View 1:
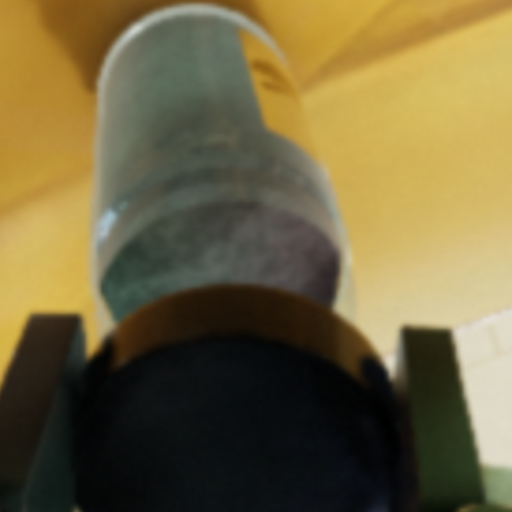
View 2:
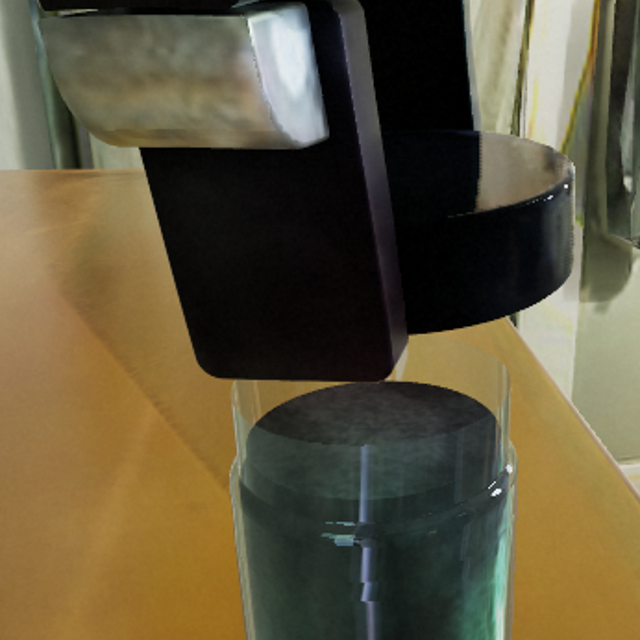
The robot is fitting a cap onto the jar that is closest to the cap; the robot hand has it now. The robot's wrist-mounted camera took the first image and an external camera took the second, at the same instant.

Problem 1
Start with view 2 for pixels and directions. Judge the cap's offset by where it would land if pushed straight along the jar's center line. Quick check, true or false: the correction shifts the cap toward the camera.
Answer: False
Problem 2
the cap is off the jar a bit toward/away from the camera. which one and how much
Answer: toward, 1.6 mm
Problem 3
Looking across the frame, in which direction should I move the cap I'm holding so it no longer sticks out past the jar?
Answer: To the left.
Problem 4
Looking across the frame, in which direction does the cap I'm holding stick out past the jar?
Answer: To the right.
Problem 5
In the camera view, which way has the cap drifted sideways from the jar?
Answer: To the right
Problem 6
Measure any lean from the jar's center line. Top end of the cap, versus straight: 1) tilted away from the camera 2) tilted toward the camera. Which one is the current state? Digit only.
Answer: 2
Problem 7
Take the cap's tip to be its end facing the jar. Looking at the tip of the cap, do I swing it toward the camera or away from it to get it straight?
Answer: Toward
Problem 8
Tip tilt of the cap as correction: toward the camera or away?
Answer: As correction, the tip should be tilted 6° toward the camera.
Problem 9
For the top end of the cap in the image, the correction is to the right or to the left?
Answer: right
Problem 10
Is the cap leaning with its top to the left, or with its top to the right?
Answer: Top to the left
